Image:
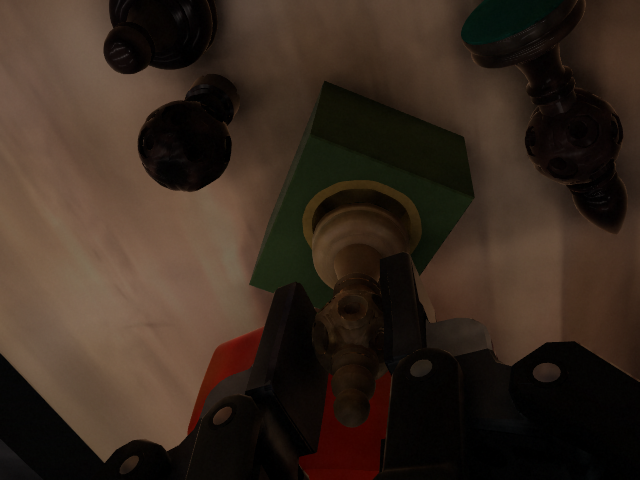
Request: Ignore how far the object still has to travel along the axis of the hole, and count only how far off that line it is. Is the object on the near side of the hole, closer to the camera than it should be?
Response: No

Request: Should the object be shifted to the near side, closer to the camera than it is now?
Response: Yes

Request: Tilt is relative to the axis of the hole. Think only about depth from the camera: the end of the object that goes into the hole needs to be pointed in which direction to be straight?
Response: Toward the camera

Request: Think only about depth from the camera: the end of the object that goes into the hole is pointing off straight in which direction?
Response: Away from the camera
